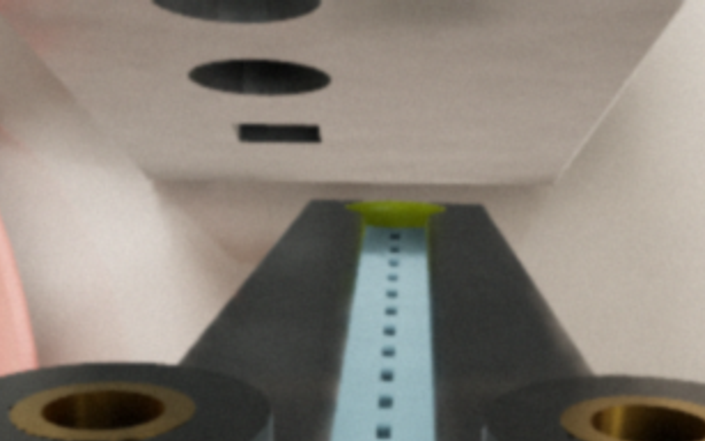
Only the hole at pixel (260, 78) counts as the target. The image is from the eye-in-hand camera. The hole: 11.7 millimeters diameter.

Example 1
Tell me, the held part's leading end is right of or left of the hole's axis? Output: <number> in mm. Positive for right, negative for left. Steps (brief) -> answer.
Leading end at (394, 210), hole at (260, 78)
Gap along the axis ≈ 11.4 mm
Pushed straight in, it lands at (395, 67)
Its miss has a component of 135.7 px right
Scale that way ≈ 12.32 px/mm
Offset = 135.7 / 12.32 = 11.0 mm
Answer: 11.0
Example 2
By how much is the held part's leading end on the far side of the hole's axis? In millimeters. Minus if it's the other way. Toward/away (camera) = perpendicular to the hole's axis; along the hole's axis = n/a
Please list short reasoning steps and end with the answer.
Leading end at (394, 210), hole at (260, 78)
Gap along the axis ≈ 11.4 mm
Pushed straight in, it lands at (395, 67)
Its miss has a component of 14.0 px toward the camera
Scale that way ≈ 3.16 px/mm
Offset = 14.0 / 3.16 = 4.4 mm
Answer: -4.4
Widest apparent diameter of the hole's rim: 144 px
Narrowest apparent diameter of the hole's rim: 36 px
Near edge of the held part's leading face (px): (398, 198)
